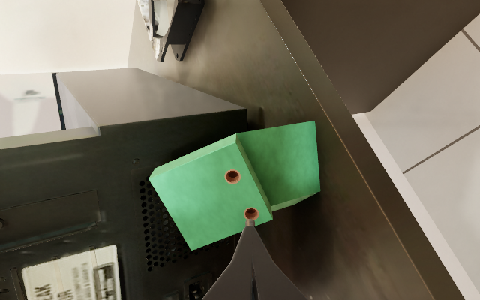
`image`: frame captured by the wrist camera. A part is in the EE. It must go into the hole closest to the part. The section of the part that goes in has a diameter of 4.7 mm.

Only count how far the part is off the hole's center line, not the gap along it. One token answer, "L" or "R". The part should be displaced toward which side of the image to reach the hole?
R
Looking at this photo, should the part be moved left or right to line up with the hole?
It should be moved right.
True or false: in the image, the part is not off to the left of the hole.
False
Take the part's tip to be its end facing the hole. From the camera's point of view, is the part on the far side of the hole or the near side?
The near side
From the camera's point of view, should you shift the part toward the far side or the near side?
The far side
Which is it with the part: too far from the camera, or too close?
Too close to the camera, 2.2 mm.
